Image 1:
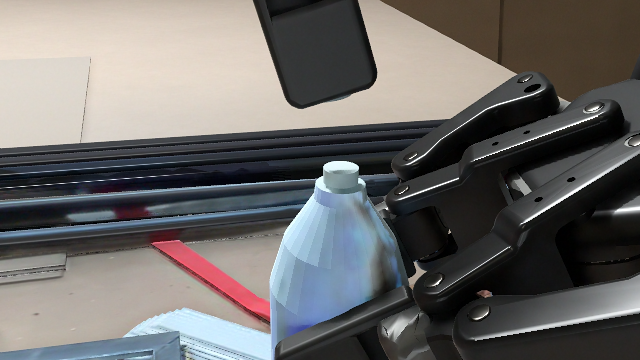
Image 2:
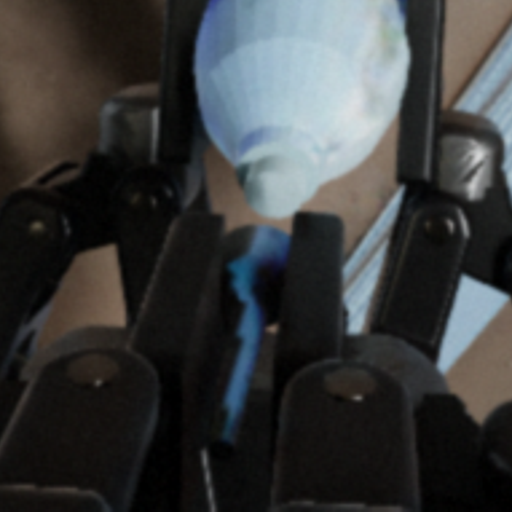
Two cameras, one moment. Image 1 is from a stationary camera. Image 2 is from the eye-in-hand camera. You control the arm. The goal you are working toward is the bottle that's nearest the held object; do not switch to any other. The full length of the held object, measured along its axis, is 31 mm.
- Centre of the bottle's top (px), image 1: (341, 167)
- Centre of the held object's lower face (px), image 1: (325, 95)
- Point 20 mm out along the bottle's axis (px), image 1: (343, 90)
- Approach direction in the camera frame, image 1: [-0.02, 0.92, 0.40]
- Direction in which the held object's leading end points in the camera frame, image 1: [0.11, 0.92, 0.37]
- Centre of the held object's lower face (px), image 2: (259, 265)
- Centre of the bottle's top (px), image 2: (273, 195)
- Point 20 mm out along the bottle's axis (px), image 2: (251, 296)
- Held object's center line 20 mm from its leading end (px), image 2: (236, 372)
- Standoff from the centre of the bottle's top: 19 mm
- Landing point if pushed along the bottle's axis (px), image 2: (279, 173)
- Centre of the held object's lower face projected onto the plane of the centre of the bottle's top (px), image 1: (323, 166)

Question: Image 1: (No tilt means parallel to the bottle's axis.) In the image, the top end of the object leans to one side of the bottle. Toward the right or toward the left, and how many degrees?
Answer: Toward the left, 8°

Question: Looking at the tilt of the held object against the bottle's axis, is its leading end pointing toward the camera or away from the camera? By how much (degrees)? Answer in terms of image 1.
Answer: 1° toward
